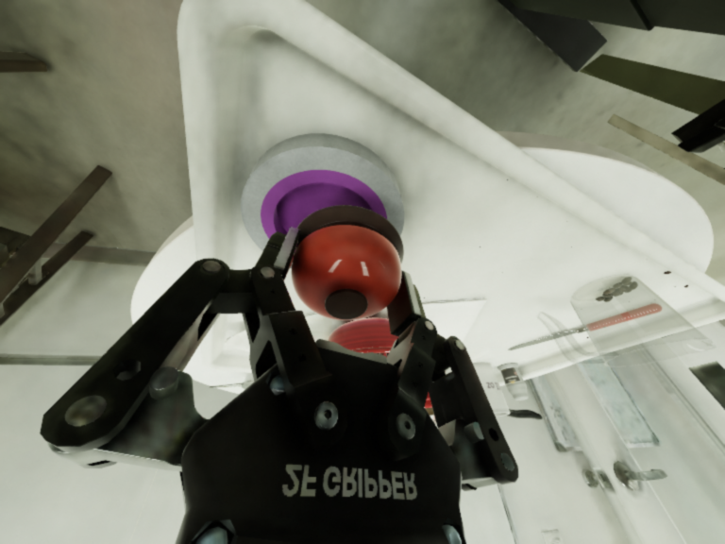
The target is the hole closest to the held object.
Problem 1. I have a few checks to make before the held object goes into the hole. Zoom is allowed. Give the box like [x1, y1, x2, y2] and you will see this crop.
[180, 80, 450, 350]
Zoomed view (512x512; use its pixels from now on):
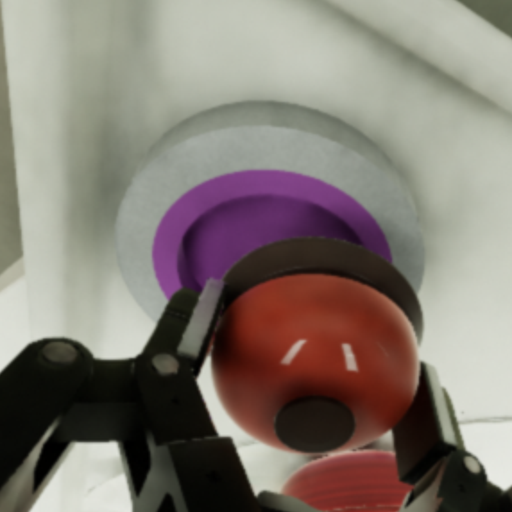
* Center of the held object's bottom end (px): (318, 328)
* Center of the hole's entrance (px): (276, 280)
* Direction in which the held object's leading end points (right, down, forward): [0.00, -0.70, 0.72]
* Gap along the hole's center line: 28.1 mm
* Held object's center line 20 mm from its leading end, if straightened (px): (319, 374)
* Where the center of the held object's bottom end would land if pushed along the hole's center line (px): (317, 274)
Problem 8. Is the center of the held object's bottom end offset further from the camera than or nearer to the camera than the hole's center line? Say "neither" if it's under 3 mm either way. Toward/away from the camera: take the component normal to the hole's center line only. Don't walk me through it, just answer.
Nearer
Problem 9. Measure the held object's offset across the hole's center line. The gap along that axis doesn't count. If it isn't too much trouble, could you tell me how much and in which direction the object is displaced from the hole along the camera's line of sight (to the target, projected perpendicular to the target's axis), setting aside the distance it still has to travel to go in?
3.9 mm toward the camera
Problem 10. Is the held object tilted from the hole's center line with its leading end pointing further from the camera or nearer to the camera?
Further
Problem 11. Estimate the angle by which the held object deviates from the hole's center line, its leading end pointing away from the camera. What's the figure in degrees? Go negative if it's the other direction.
7
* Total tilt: 8°
